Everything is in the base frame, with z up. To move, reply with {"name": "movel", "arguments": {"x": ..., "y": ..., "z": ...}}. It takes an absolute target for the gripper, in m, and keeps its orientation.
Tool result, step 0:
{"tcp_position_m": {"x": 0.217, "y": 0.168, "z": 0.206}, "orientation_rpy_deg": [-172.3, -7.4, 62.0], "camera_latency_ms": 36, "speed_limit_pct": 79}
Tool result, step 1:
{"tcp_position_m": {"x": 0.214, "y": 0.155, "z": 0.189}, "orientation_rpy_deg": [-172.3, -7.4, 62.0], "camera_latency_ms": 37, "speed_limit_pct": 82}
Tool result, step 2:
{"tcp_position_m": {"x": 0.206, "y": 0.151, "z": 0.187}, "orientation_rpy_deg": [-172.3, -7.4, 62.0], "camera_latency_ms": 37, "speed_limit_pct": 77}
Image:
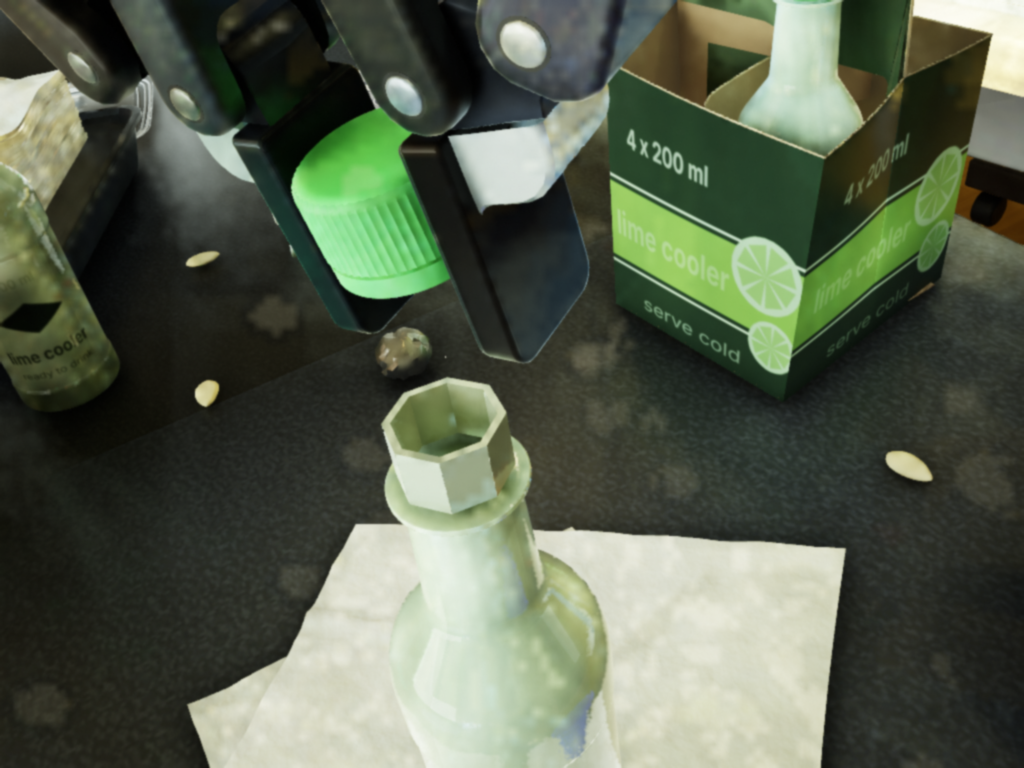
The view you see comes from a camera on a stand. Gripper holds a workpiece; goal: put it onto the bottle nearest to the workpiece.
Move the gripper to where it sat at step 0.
{"name": "movel", "arguments": {"x": 0.217, "y": 0.168, "z": 0.206}}

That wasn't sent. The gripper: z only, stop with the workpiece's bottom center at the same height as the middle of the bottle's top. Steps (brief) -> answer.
Now at {"x": 0.206, "y": 0.151, "z": 0.187}
Move by {"x": 0.000, "y": 0.000, "z": -0.034}
x: 0.206 + 0.000 = 0.206
y: 0.151 + 0.000 = 0.151
z: 0.187 - 0.034 = 0.153
So: {"name": "movel", "arguments": {"x": 0.206, "y": 0.151, "z": 0.153}}
